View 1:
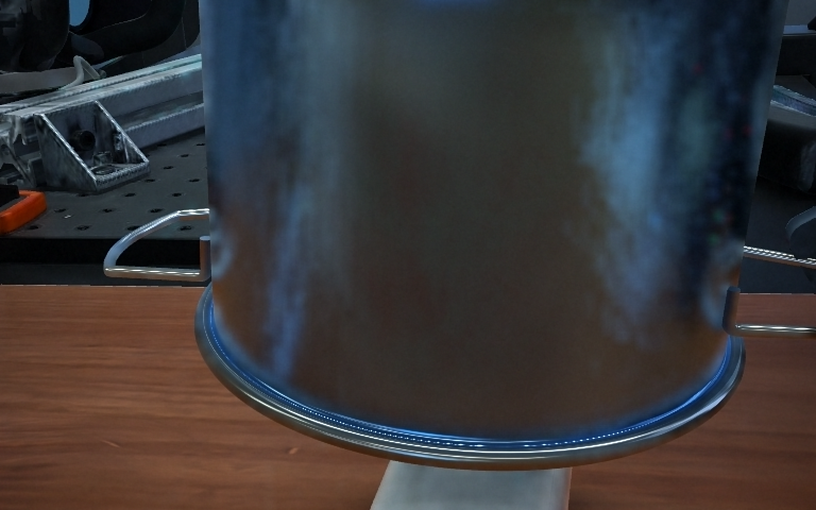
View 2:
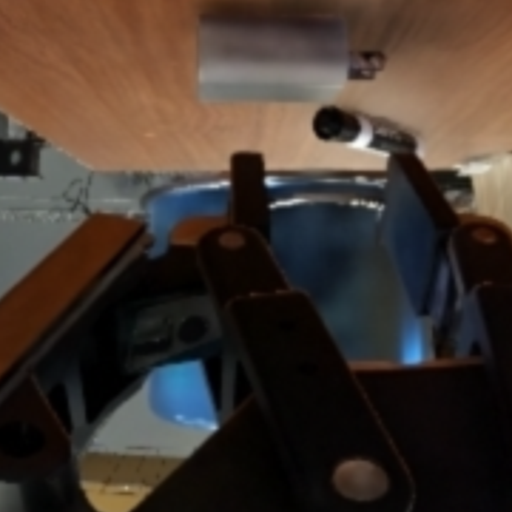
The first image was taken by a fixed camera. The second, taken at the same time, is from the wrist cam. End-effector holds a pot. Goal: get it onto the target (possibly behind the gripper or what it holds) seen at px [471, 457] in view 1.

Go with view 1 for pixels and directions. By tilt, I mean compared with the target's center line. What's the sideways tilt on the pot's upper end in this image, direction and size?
Right, 4.8°
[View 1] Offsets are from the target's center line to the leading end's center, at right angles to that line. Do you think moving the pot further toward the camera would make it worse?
Yes
